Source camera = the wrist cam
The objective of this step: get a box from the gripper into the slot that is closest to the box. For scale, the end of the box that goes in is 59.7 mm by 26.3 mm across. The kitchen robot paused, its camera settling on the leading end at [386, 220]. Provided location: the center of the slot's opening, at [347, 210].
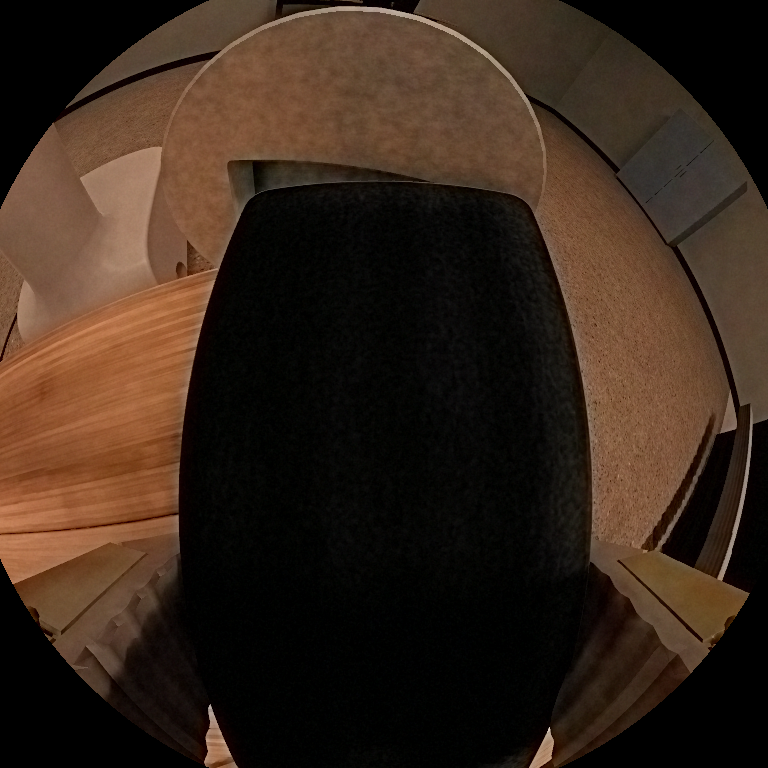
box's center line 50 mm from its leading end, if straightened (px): [389, 444]
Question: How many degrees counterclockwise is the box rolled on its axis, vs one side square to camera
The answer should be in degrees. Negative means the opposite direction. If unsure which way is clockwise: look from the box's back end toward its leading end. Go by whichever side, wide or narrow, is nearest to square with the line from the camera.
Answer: 1
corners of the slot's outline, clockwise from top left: [226, 160], [479, 196], [437, 261], [240, 239]
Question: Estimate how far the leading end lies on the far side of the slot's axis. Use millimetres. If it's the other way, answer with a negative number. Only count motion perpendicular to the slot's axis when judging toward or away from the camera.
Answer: -3.3
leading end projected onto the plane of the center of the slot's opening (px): [386, 201]
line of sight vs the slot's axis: 39 deg
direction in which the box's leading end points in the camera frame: [0.02, -0.96, 0.28]
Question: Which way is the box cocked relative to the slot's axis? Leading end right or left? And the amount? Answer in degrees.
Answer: right, 1 deg
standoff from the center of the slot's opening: 7.8 mm
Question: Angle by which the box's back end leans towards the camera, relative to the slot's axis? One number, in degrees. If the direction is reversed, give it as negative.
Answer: -1
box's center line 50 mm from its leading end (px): [382, 444]
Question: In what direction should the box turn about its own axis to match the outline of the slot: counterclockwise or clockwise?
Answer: clockwise
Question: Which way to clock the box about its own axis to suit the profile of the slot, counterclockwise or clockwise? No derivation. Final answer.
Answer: clockwise
